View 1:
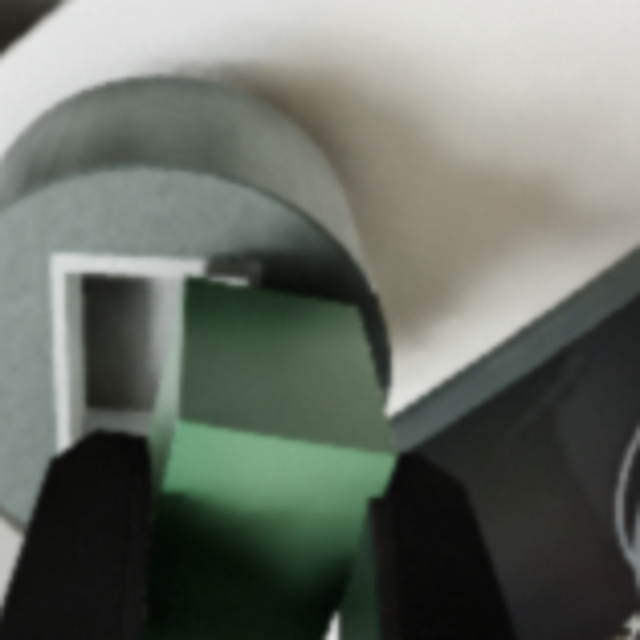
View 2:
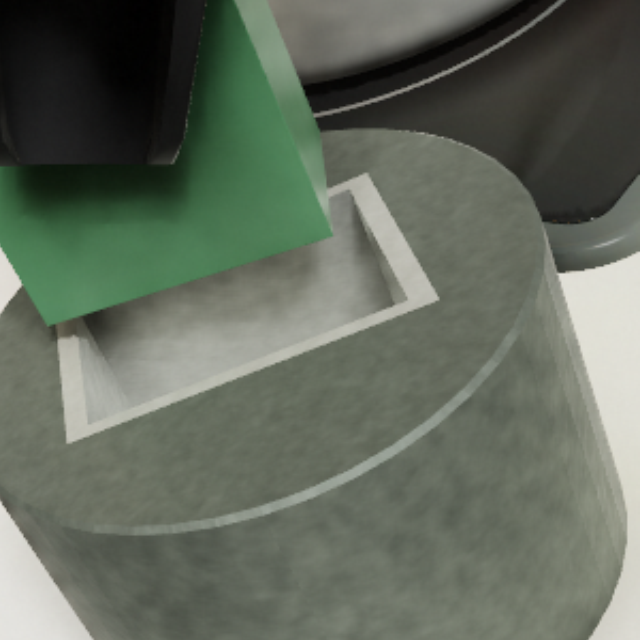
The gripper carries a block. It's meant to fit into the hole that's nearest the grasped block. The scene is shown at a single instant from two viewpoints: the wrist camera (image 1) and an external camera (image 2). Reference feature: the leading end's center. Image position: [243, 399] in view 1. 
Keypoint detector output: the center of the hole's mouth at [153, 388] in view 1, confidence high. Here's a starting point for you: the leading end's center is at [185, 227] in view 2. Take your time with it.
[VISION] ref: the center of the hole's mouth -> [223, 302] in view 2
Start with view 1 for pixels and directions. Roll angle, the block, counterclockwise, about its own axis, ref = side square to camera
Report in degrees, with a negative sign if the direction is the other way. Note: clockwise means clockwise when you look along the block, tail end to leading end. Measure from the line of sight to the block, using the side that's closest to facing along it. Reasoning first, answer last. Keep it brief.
Across its leading end, its midline runs from [159, 384] to [324, 412]
Square to the camera, that would run from [158, 402] to [327, 394]
So it's rolled about 15° clockwise
So: -15
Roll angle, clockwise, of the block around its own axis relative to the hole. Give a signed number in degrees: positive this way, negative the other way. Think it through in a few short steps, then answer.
Across its leading end, its midline runs from [159, 384] to [324, 412]
Matched to the hole, that would run from [158, 395] to [326, 401]
So it's rolled about 10° clockwise
So: 10
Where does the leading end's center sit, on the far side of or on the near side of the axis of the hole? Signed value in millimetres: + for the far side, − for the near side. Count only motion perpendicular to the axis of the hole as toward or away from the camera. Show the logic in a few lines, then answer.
View 1: leading end at [243, 399], hole at [153, 388]
View 2: leading end at [185, 227], hole at [223, 302]
Let g be the gap along the axis, d the offset away from view 1's camera, and s the offset to the right in view 1
s ≈ 13.8 mm
In view 1 it looks 0.6 mm out along the axis: 0.56 g + 0.83 d - 0.06 s = 0.6
In view 2 it looks 11.3 mm out along the axis: 0.83 g - 0.03 d + 0.56 s = 11.3
Solving: g = 4.3 mm, d = -1.2 mm
So: -1.2
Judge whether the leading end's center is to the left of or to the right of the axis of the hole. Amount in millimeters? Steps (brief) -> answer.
Leading end at [243, 399], hole at [153, 388]
Gap along the axis ≈ 4.3 mm
Pushed straight in, it lands at [242, 383]
Its miss has a component of 88.4 px right
Scale that way ≈ 6.39 px/mm
Offset = 88.4 / 6.39 = 13.8 mm
So: 13.8 mm right
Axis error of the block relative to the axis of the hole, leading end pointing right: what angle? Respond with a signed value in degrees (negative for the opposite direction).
0
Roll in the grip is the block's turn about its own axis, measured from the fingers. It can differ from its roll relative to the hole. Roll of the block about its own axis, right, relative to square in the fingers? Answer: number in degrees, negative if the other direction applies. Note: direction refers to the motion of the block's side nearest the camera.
7
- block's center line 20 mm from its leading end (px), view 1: [247, 479]
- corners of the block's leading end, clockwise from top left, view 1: [185, 273], [358, 306], [293, 505], [138, 480]
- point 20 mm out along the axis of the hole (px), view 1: [148, 466]
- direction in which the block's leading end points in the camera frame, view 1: [-0.08, -0.34, 0.94]
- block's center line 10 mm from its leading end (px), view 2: [156, 168]
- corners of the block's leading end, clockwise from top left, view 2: [65, 220], [319, 130], [333, 236], [47, 327]
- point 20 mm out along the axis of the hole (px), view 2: [162, 177]
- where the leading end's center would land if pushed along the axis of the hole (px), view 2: [196, 251]
